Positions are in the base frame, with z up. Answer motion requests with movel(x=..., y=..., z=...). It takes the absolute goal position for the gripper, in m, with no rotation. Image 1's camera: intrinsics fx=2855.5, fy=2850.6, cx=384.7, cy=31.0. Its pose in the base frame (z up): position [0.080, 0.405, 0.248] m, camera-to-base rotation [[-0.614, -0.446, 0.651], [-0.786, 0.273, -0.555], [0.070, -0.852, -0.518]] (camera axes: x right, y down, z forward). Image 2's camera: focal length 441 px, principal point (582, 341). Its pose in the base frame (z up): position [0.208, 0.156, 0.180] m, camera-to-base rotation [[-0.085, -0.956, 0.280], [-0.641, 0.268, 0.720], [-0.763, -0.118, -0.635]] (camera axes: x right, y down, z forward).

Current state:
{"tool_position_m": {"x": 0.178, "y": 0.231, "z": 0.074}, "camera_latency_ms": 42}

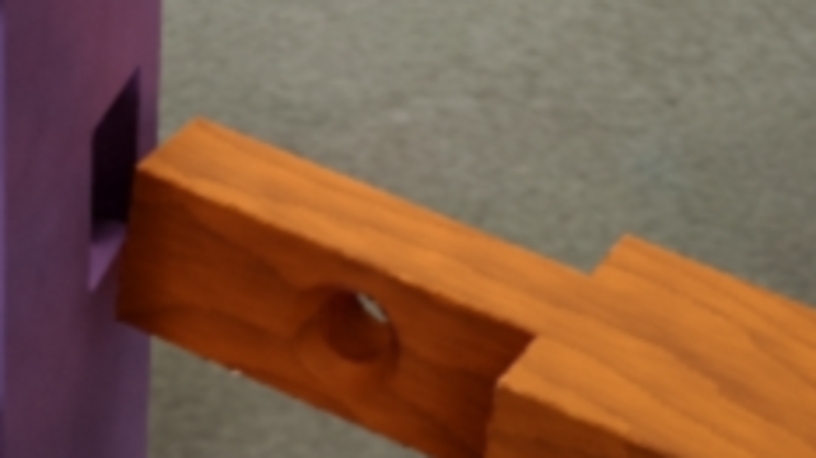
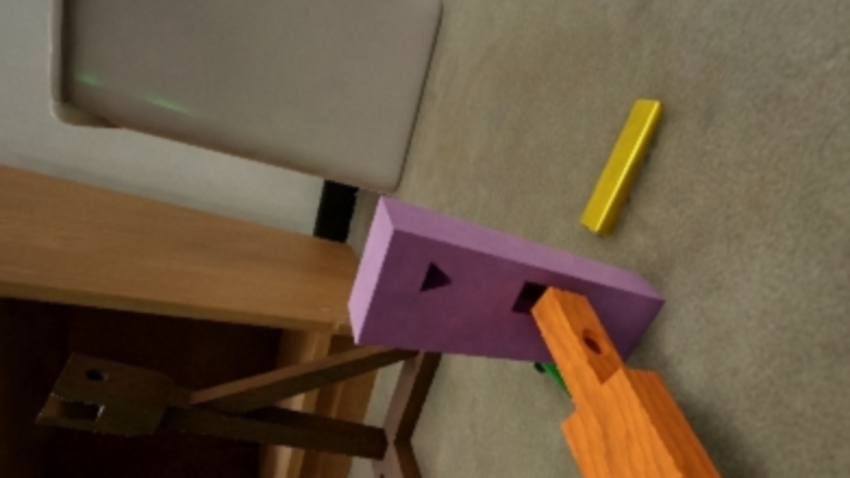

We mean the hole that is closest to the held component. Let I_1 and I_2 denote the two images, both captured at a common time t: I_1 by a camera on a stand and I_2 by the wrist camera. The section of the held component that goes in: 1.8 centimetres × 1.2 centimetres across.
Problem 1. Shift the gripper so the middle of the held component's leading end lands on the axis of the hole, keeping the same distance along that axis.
movel(x=0.176, y=0.233, z=0.079)
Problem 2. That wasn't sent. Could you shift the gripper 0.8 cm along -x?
movel(x=0.170, y=0.231, z=0.074)
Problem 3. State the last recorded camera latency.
42 ms
